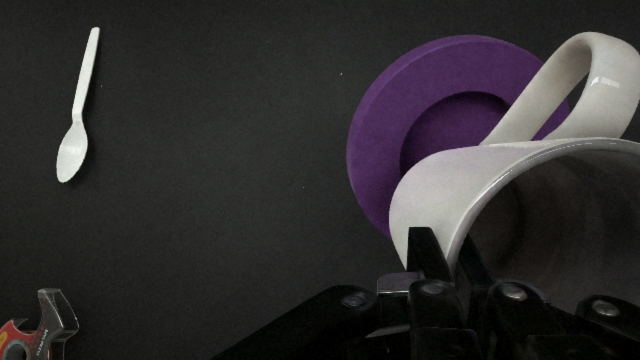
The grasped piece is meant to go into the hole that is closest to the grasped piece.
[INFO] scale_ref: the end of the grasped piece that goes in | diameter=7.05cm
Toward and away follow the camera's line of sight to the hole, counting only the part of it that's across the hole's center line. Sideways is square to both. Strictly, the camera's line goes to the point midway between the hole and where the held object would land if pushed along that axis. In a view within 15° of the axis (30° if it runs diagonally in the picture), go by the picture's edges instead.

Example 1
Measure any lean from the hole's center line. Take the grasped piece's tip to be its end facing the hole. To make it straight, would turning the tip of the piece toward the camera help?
Yes

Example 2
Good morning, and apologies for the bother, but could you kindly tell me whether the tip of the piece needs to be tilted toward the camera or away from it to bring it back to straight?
Toward

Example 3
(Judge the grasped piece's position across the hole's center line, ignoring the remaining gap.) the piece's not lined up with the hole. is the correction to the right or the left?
to the right

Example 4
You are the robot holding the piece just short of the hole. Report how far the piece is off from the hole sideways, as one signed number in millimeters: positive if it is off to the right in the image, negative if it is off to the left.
-24.2 mm

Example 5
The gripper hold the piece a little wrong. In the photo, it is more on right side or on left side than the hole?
Left side

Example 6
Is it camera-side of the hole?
No.

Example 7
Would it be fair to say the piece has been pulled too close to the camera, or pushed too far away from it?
pushed
